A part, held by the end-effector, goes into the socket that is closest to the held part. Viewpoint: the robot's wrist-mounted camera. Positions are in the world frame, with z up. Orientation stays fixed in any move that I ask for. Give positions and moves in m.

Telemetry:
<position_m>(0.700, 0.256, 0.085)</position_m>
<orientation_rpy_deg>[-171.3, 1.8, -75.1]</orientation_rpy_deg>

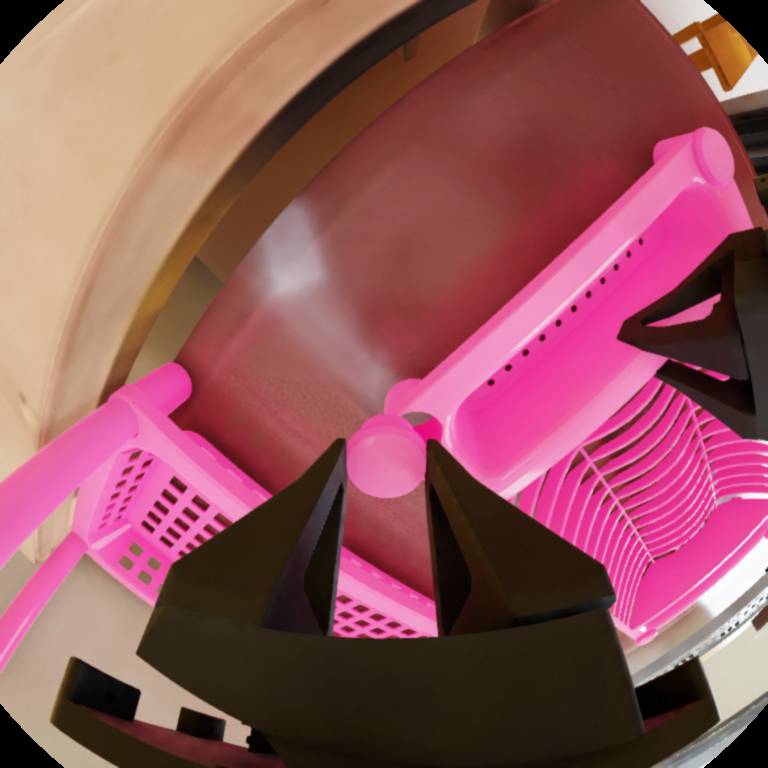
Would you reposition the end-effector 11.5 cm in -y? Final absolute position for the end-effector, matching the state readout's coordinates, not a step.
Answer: (0.700, 0.141, 0.085)
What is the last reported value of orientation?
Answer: [-171.3, 1.8, -75.1]
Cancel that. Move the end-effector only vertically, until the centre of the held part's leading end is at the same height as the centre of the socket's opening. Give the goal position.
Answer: (0.700, 0.256, 0.078)
